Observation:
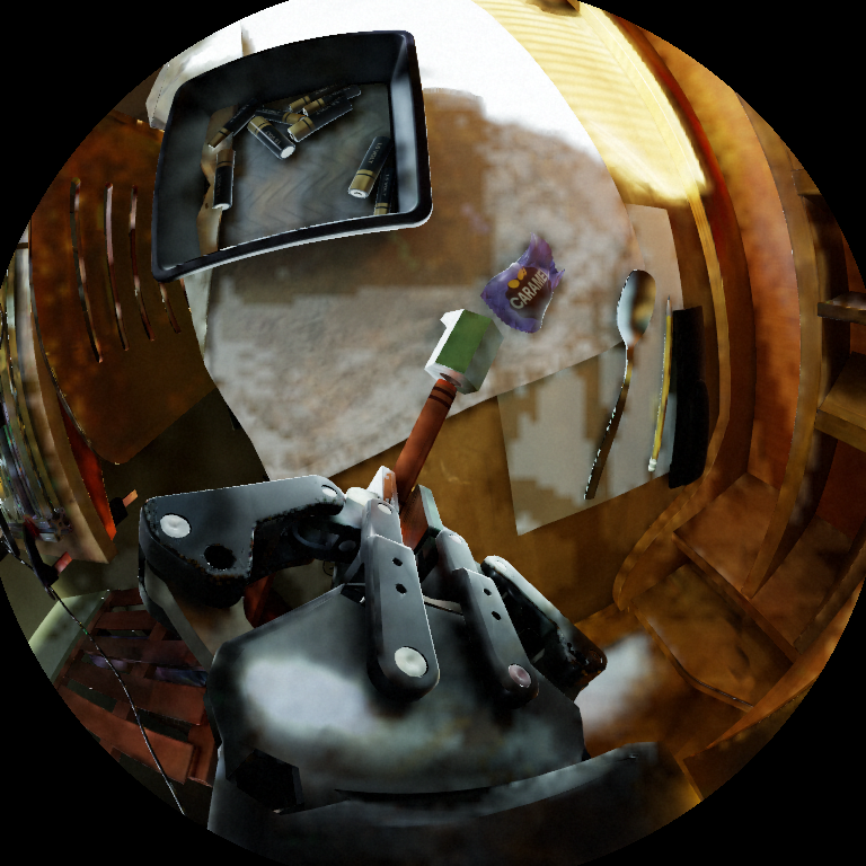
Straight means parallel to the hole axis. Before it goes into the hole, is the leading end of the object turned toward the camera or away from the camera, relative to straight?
away
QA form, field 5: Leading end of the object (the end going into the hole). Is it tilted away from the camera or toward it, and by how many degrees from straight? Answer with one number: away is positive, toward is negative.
4°
